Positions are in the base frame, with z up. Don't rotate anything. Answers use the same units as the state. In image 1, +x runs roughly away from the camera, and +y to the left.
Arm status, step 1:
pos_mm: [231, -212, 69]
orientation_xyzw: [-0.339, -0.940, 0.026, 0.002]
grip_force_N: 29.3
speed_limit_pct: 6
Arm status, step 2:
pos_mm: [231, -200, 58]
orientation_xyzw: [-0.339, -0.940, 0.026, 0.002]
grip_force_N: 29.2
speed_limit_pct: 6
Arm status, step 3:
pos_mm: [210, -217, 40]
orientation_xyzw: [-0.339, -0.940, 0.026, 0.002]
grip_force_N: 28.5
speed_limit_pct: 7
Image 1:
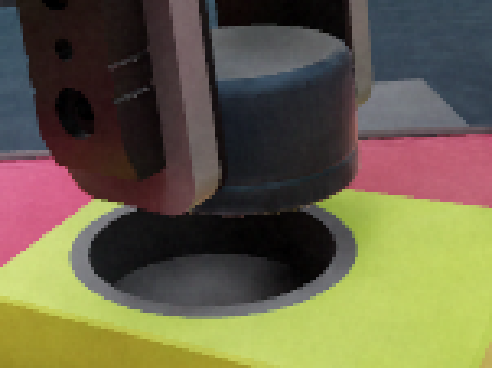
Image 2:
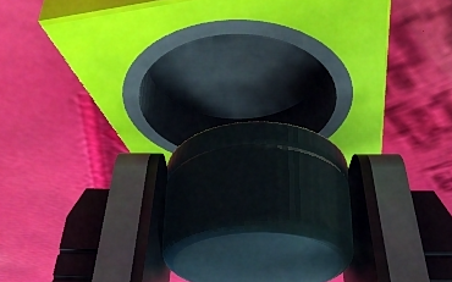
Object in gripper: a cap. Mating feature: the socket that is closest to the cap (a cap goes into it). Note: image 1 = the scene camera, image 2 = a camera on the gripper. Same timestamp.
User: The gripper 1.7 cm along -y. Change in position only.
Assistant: [0, -17, 0]

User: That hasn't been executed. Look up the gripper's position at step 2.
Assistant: [231, -200, 58]

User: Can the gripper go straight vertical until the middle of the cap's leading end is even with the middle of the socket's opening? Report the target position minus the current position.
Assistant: [0, 0, -12]
